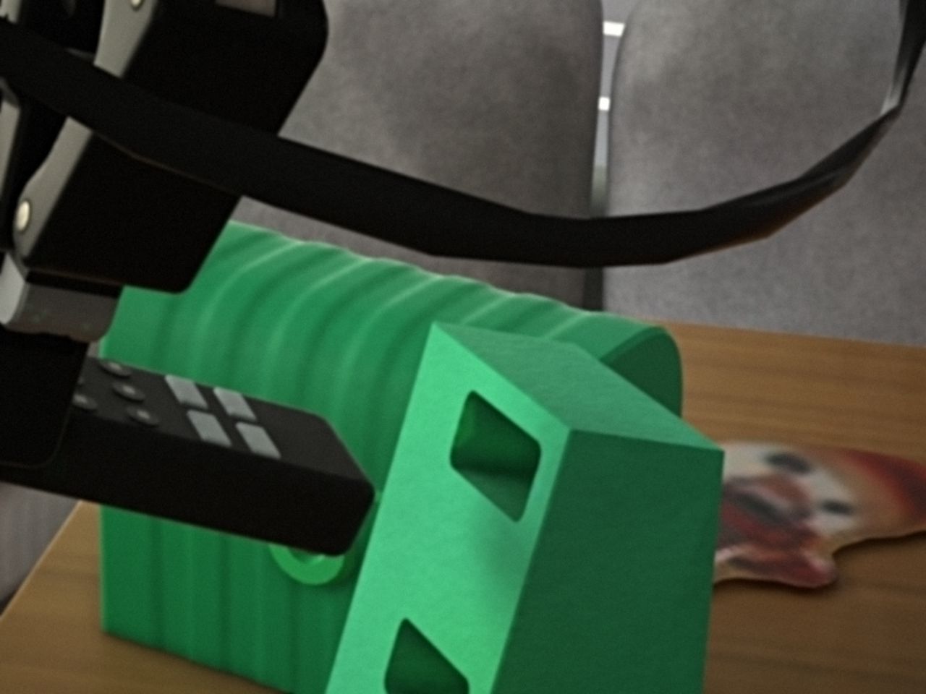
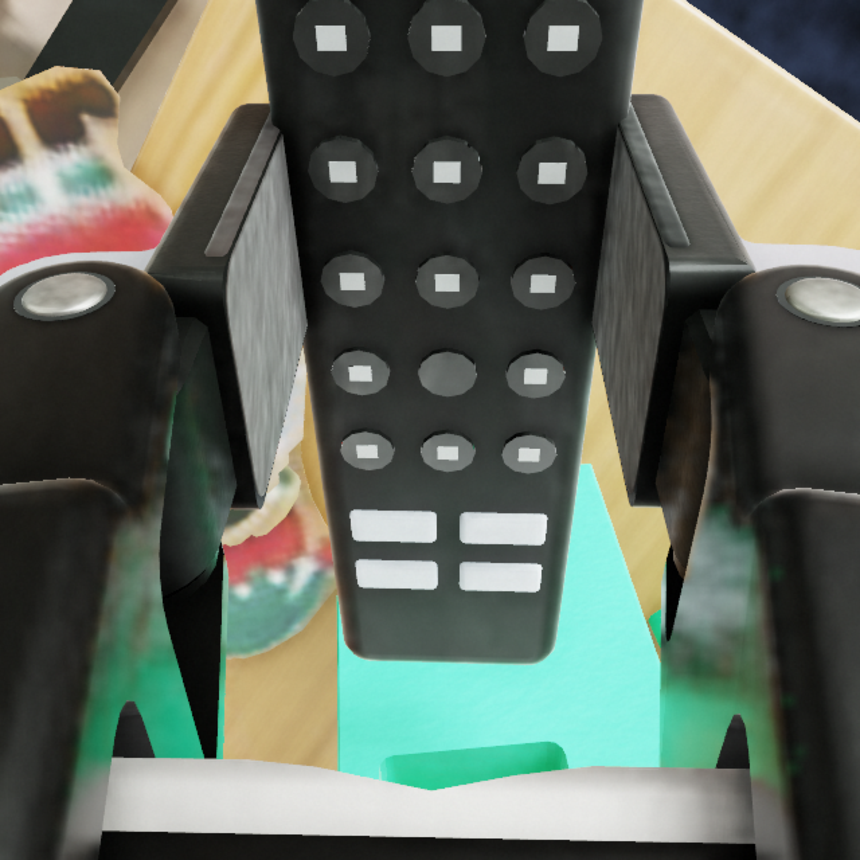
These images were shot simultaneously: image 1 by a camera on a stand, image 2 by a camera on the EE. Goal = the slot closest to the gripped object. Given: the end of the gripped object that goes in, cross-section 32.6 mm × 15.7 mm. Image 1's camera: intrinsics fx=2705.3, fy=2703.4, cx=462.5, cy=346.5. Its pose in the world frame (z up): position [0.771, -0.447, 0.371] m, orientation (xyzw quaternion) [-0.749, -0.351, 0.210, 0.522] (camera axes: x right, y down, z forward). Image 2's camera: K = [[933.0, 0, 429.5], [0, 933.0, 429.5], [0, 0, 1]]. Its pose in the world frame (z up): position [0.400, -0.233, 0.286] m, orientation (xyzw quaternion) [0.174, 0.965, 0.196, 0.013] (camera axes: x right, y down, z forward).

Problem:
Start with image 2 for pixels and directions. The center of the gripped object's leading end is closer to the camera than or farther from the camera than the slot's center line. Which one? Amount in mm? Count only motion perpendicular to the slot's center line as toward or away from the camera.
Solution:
9.2 mm farther
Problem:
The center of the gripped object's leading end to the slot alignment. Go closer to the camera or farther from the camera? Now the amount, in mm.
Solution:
9.2 mm closer
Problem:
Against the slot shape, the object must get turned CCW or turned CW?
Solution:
CCW
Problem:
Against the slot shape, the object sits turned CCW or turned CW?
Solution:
CW
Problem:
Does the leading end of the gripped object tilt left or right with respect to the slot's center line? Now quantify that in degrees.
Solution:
0.9 degrees left
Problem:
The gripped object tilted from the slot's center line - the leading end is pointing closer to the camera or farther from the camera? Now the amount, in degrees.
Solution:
5.8 degrees farther
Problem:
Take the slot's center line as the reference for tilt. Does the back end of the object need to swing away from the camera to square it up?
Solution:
Yes
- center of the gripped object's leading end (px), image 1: (341, 488)
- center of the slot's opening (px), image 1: (494, 454)
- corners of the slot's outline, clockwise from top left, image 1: (469, 385), (544, 446), (520, 527), (446, 463)
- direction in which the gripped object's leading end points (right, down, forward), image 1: [0.84, 0.23, 0.50]
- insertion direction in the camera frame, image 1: [0.87, 0.14, 0.48]
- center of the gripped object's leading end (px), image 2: (450, 627)
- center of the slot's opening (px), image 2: (476, 790)
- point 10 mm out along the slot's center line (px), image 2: (476, 756)
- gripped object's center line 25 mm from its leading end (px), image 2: (449, 524)
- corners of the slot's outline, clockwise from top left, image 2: (377, 756), (562, 739), (581, 825), (381, 845)
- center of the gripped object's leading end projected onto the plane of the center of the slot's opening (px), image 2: (453, 743)
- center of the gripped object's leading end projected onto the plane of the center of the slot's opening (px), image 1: (487, 506)
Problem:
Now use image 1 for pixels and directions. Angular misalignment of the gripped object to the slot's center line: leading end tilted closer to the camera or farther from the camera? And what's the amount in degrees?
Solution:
1.5 degrees farther
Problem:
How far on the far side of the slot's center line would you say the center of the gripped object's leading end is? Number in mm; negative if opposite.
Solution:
0.1
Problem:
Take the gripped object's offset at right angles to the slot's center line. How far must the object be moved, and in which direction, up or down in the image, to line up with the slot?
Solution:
10.0 mm up
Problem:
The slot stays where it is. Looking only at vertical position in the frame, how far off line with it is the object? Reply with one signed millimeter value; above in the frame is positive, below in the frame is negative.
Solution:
-10.0 mm
